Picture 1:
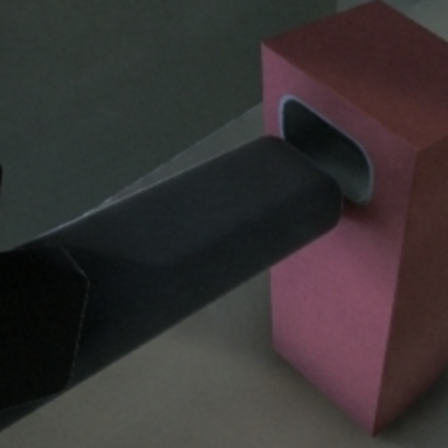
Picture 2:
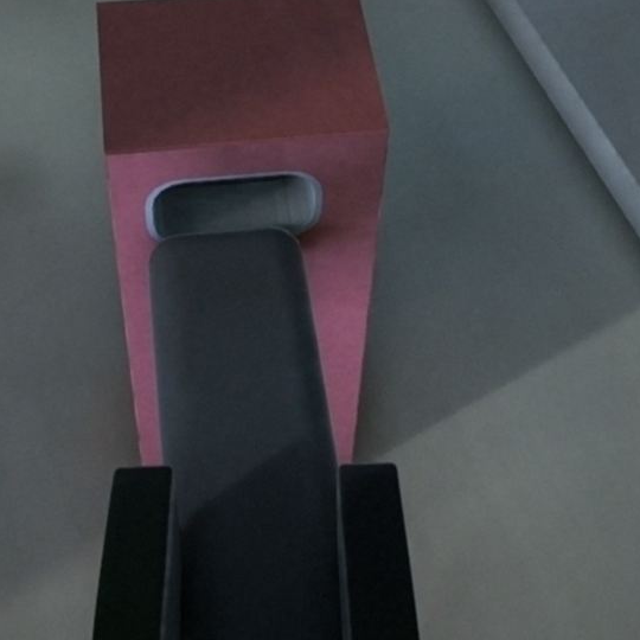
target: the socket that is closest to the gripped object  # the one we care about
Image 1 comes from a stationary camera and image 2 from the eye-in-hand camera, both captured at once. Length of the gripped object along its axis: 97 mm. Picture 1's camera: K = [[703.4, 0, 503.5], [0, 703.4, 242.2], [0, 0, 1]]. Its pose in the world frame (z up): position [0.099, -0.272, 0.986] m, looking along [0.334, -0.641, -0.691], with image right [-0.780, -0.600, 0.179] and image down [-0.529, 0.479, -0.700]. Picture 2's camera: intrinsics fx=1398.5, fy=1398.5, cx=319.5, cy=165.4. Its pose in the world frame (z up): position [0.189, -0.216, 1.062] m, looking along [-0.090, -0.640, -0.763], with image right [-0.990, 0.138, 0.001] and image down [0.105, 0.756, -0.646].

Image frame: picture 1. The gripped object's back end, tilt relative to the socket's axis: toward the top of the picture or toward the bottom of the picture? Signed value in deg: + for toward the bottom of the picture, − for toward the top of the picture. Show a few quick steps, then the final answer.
Leading end at (312, 174)
30 mm back along its center line: (183, 243)
If it were straight, that would be at (183, 244)
The difference has a component of 1.3 px toward the top of the picture
At about 5.71 px/mm, that's 1.3 / 5.71 = 0.2 mm
Its back end leans asin(0.2 / 30) = 0° that way
Answer: 0

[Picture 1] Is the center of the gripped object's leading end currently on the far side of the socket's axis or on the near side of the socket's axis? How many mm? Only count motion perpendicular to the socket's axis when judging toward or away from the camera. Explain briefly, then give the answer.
Picture 1: leading end at (312, 174), socket at (324, 150)
Picture 2: leading end at (223, 245), socket at (234, 209)
Let g be the gap along the axis, d the offset away from picture 1's camera, and s the offset downward in picture 1
s ≈ 3.1 mm
In picture 1 it looks 4.6 mm out along the axis: 0.85 g + 0.53 d - 0.01 s = 4.6
In picture 2 it looks -2.5 mm across the axis (right is positive): -0.7 d + 0.72 s = -2.5
Solving: g = 1.2 mm, d = 6.8 mm
Answer: 6.8 mm to the far side

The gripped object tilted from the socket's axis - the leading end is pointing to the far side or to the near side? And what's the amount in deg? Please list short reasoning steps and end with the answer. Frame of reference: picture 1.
Leading end at (312, 174)
30 mm back along its center line: (183, 243)
If it were straight, that would be at (183, 244)
The difference has a component of 0.6 px to the near side
At about 2.0 px/mm, that's 0.6 / 2.0 = 0.3 mm
Its back end leans asin(0.3 / 30) = 1° that way, so its leading end points to the far side
Answer: 1° to the far side

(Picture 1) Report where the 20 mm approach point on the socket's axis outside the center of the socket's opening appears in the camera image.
(240, 194)

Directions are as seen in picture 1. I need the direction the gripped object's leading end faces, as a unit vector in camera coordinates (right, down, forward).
[0.60, -0.47, 0.65]

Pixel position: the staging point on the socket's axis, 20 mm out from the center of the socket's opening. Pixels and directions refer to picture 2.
(248, 317)

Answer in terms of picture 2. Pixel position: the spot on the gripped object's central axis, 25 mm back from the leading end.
(239, 381)

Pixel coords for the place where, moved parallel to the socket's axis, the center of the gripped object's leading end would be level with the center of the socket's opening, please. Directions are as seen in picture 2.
(222, 239)

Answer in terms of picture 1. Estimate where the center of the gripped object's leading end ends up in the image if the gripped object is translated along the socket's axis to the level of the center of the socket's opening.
(317, 172)

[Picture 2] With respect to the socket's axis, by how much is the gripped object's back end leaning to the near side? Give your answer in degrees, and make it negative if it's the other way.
+1
